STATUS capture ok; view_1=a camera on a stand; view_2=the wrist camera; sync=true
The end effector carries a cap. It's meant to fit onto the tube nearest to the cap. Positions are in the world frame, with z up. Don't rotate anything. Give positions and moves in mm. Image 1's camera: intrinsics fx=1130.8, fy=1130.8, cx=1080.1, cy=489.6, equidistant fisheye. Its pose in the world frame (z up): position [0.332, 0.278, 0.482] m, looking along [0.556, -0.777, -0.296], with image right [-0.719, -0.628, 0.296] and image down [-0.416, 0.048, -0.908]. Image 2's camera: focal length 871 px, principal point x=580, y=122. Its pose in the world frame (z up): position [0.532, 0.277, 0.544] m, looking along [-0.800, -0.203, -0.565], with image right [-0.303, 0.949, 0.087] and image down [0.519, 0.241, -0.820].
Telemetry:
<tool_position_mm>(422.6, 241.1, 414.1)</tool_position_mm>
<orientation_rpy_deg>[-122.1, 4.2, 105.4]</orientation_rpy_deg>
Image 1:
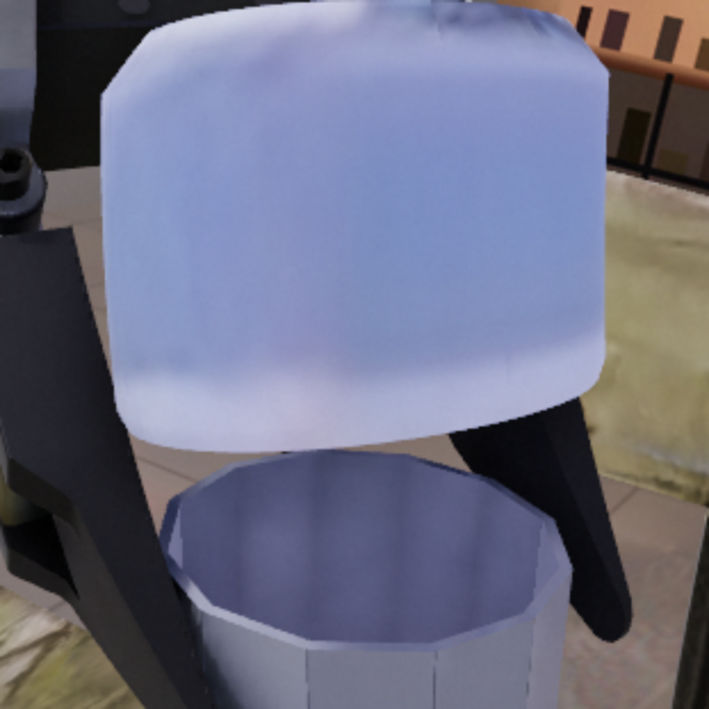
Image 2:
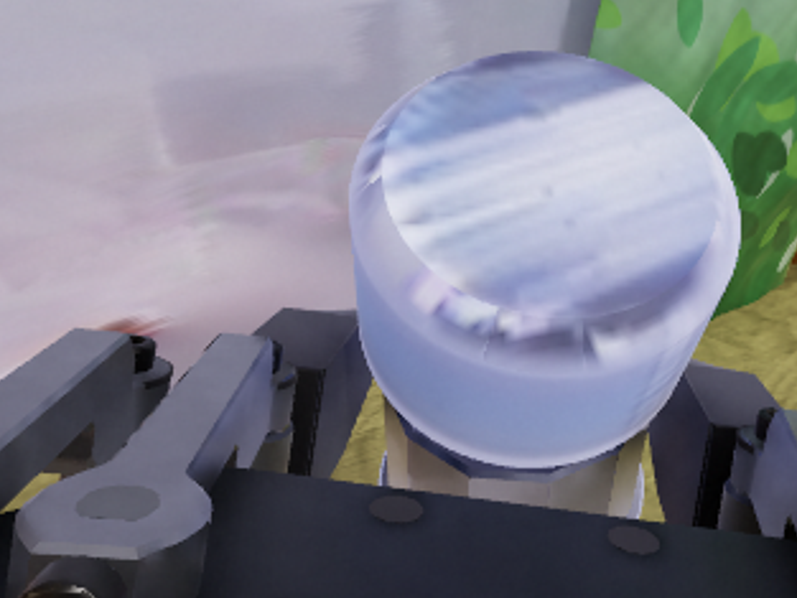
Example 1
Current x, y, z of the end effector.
(422.6, 241.1, 414.1)
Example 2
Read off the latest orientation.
[-122.1, 4.2, 105.4]
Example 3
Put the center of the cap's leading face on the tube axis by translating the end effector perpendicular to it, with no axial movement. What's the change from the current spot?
(-2.0, -0.9, 0.0)
